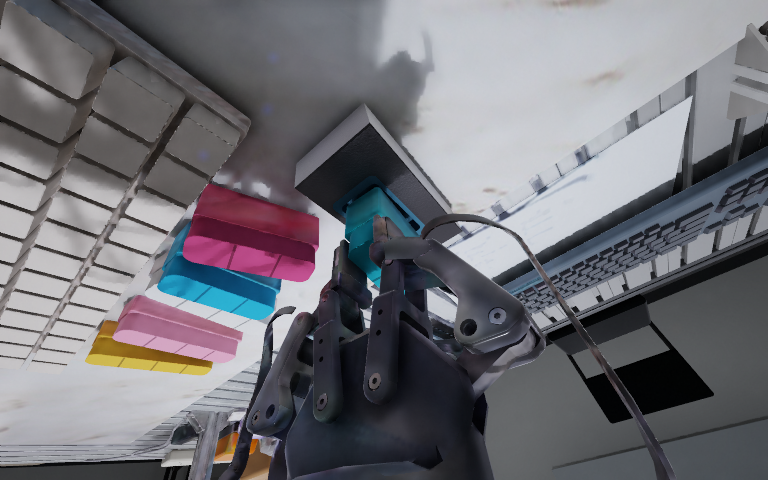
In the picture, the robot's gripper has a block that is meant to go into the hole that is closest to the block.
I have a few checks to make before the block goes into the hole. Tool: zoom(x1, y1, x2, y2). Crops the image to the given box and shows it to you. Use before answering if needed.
zoom(290, 150, 430, 290)
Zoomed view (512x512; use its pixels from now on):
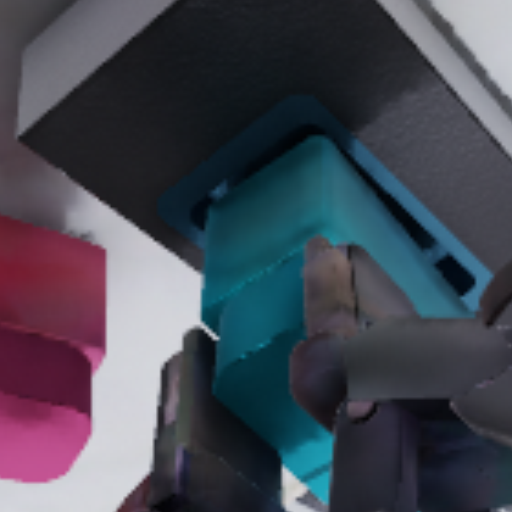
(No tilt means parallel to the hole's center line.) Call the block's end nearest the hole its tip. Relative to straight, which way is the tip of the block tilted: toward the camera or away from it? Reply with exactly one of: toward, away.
away
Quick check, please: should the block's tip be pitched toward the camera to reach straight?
Yes
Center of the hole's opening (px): [341, 251]
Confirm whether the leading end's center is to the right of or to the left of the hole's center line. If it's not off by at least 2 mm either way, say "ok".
ok
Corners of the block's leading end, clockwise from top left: [199, 210], [321, 128], [482, 323], [370, 386]
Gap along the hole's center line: 7.0 mm
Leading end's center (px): [348, 269]
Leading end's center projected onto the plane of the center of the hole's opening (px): [343, 249]
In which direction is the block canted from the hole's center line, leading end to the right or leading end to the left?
Right
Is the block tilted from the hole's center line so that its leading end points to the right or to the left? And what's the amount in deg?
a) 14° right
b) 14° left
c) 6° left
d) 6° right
d
